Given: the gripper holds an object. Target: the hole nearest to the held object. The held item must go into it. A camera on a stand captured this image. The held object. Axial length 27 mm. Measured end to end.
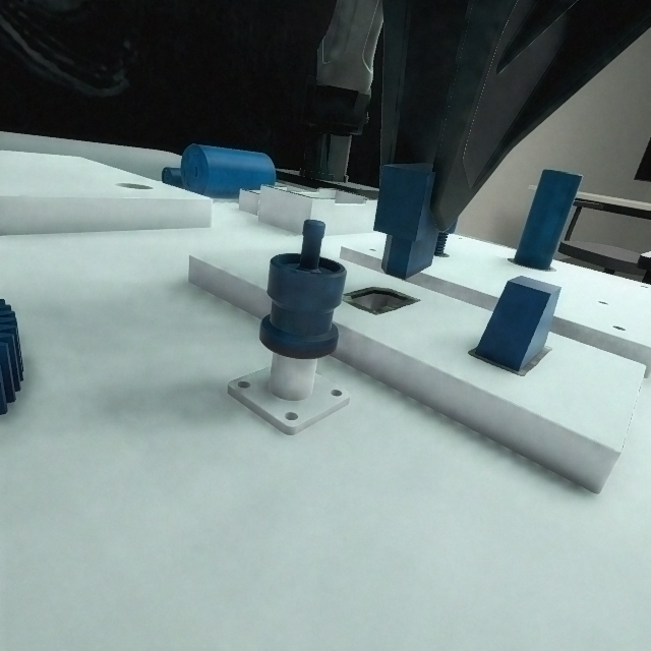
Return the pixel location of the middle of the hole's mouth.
(377, 298)

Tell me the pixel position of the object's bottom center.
(404, 267)

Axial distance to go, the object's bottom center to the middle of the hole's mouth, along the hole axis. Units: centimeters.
0.85 cm

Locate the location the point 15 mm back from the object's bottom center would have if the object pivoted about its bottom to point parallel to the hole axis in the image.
(416, 213)

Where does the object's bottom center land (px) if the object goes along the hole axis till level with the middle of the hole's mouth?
(397, 296)

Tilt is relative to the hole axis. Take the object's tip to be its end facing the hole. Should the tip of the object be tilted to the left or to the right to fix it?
The tip should be tilted to the left.

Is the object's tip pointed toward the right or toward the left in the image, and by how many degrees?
Toward the right, 2°

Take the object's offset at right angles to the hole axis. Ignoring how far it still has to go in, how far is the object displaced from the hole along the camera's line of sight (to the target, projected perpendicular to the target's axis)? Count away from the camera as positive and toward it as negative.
+5.9 mm

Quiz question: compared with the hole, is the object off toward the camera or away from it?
Away from it

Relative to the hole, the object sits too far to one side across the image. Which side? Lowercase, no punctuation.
right

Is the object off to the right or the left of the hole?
It's off to the right.
